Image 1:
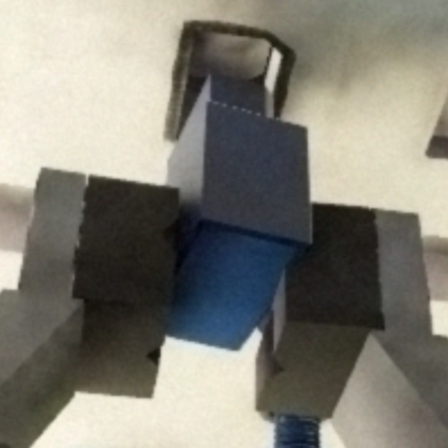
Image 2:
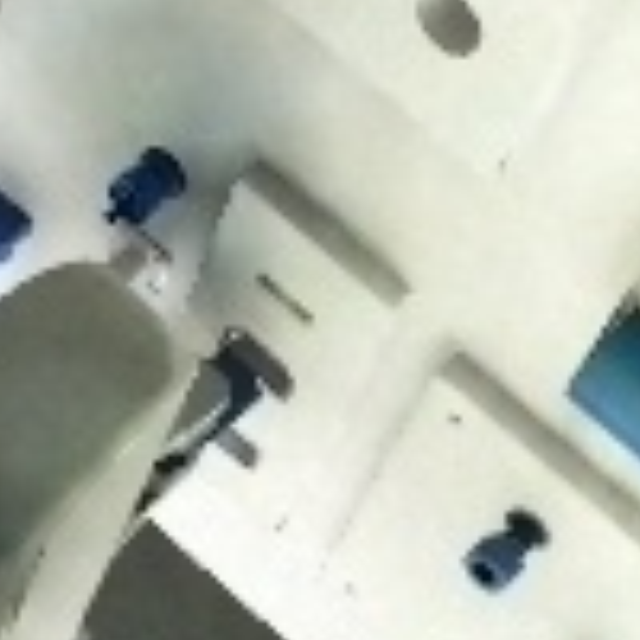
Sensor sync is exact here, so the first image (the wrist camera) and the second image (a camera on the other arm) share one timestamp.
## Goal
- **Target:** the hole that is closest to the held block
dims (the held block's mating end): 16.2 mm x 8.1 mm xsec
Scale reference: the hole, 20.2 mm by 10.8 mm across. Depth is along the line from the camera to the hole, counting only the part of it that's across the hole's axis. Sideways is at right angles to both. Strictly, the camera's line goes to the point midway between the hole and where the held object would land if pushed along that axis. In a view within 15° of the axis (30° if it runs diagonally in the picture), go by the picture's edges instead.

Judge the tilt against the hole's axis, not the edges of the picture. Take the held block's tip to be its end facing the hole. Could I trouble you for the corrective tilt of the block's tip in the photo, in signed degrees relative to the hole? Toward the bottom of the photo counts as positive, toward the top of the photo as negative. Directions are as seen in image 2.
-3°
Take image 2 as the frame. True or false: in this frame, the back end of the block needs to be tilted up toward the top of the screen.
False
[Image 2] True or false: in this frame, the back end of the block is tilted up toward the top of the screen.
True
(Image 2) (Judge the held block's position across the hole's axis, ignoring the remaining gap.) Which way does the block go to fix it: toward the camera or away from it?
Toward the camera, 0.8 mm.
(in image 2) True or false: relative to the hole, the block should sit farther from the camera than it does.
False
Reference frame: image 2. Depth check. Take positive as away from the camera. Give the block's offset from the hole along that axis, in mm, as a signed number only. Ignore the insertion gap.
+0.8
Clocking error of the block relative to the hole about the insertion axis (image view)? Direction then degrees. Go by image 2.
CW 12 deg
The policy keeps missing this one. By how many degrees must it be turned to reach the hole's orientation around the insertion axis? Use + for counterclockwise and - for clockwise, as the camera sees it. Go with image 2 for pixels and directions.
12°
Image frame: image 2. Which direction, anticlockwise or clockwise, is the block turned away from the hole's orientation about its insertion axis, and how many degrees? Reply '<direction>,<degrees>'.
clockwise,12
